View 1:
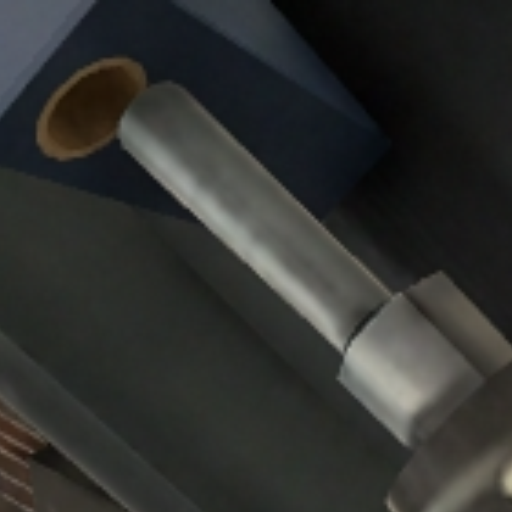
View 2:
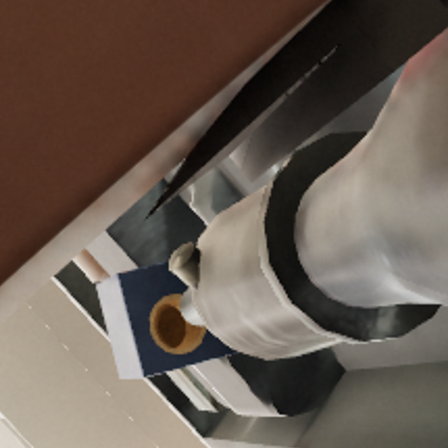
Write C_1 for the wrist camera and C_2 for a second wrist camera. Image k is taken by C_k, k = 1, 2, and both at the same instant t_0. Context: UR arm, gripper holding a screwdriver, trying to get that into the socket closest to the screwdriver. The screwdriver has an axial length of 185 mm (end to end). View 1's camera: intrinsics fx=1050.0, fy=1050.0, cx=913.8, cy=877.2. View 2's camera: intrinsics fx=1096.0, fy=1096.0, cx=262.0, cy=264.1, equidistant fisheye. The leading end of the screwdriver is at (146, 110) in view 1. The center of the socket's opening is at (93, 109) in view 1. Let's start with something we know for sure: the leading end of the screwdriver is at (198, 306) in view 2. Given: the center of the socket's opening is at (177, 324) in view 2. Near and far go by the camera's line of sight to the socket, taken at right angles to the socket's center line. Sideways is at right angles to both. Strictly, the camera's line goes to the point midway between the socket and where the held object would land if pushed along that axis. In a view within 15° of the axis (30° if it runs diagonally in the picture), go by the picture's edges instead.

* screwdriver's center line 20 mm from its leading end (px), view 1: (335, 304)
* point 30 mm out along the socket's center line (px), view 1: (378, 403)
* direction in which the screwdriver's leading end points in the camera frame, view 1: [-0.64, -0.66, -0.40]
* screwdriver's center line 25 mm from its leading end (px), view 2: (236, 291)
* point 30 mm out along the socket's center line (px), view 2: (221, 313)
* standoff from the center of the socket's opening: 0.7 mm
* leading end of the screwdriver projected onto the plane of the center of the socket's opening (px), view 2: (197, 306)
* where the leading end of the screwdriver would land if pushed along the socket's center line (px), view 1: (138, 103)
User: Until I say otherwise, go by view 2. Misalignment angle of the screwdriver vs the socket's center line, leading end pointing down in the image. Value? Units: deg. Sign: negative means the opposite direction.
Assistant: 1
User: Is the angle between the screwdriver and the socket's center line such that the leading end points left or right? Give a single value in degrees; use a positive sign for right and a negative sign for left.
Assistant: 0
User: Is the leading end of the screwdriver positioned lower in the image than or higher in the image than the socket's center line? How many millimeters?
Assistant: 3.4 mm higher
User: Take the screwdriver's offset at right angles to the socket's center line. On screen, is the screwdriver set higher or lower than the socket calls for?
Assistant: higher
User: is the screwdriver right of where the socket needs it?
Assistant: yes
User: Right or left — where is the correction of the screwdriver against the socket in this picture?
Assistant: Left
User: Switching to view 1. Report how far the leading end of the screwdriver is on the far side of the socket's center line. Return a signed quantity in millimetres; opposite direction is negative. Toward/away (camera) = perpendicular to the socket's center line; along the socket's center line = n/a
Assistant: 3.9
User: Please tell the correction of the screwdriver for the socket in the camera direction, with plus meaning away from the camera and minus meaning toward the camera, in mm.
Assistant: -3.9 mm
